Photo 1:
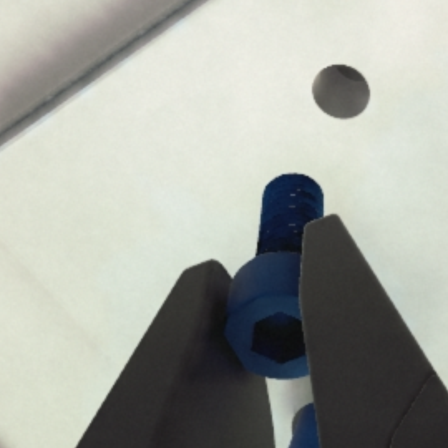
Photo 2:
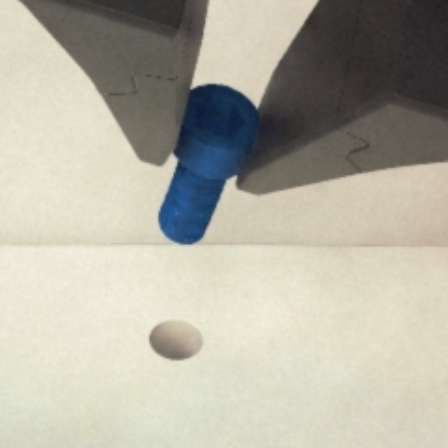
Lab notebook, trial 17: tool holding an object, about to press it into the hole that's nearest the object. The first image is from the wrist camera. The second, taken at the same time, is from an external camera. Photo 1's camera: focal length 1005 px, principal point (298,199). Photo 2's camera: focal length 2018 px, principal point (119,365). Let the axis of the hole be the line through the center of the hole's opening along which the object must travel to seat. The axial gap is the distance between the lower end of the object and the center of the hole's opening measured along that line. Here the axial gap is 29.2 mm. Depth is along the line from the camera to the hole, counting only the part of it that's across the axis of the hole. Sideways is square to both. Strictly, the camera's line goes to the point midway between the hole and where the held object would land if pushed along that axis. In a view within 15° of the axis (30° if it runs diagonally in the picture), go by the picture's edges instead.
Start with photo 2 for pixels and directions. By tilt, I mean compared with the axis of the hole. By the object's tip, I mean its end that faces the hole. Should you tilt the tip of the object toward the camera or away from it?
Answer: toward
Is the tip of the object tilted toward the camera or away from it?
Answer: away
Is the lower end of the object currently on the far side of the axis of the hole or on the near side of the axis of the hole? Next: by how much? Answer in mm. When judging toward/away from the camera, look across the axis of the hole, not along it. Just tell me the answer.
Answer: 1.3 mm to the near side
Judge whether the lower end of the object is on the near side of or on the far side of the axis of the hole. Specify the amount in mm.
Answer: 1.3 mm to the near side
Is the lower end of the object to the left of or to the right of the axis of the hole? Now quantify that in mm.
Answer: 0.8 mm left
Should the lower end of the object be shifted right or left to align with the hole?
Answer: right
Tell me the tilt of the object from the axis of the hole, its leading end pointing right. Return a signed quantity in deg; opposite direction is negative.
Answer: -9
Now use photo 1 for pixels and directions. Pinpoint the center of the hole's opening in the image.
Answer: (340,92)
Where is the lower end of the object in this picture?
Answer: (293,196)
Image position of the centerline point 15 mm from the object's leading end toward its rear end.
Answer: (286,265)
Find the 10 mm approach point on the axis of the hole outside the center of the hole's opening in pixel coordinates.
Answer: (326,120)
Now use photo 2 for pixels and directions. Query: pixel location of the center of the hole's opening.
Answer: (176,339)
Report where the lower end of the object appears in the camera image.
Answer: (181,224)
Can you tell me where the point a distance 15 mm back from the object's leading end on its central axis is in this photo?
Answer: (201,167)
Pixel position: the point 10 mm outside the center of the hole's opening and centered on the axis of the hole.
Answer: (179,299)
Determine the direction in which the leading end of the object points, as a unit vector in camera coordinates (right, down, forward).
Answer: [-0.18, 0.52, 0.83]
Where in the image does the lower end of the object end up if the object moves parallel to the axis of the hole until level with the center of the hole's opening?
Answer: (171,344)
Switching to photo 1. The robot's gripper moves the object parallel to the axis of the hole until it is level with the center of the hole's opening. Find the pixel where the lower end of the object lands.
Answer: (340,101)
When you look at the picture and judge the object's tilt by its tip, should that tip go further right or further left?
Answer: The tip should go further right.
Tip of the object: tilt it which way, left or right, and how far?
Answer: 11° to the right
